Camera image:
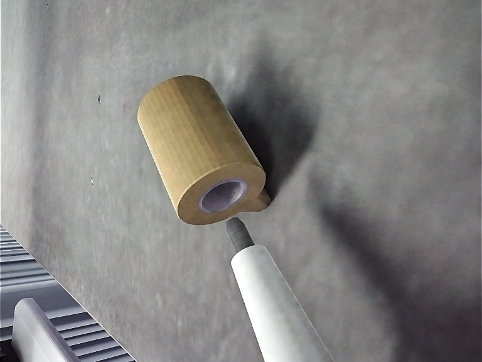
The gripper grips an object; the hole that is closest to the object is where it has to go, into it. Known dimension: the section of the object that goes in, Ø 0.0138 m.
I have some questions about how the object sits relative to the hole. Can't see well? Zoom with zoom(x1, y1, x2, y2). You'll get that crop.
zoom(140, 72, 430, 362)
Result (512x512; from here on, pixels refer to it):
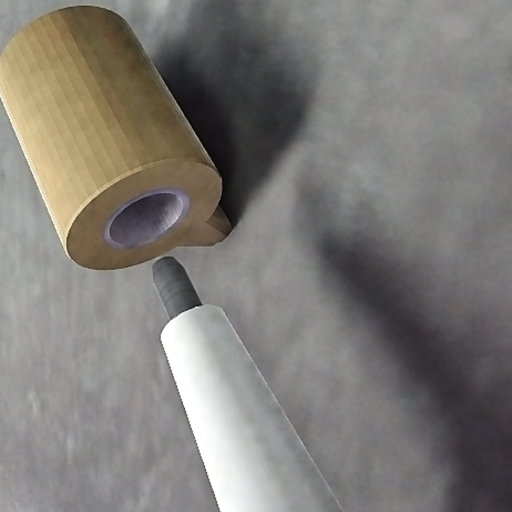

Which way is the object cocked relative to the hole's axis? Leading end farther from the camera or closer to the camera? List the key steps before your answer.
Leading end at (163, 263)
30 mm back along its center line: (236, 419)
If it were straight, that would be at (243, 423)
The difference has a component of 4.9 px closer to the camera
At about 1.54 px/mm, that's 4.9 / 1.54 = 3.2 mm
Its rear end leans asin(3.2 / 30) = 6° that way, so its leading end points farther from the camera
Answer: farther

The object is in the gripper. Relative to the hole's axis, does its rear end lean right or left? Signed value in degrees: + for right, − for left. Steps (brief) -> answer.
Leading end at (163, 263)
30 mm back along its center line: (236, 419)
If it were straight, that would be at (243, 423)
The difference has a component of 5.0 px left
At about 6.72 px/mm, that's 5.0 / 6.72 = 0.7 mm
Its rear end leans asin(0.7 / 30) = 1° that way, so its leading end points right
Answer: -1

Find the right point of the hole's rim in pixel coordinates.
(182, 201)

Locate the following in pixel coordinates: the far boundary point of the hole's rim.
(155, 236)

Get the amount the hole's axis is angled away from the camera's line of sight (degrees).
60

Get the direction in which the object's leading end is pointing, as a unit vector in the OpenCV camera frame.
[-0.37, -0.71, 0.60]

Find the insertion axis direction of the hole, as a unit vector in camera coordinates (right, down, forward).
[-0.42, -0.75, 0.51]

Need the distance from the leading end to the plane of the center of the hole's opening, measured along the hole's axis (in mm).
9.6

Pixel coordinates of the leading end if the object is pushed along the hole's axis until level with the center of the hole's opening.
(141, 220)
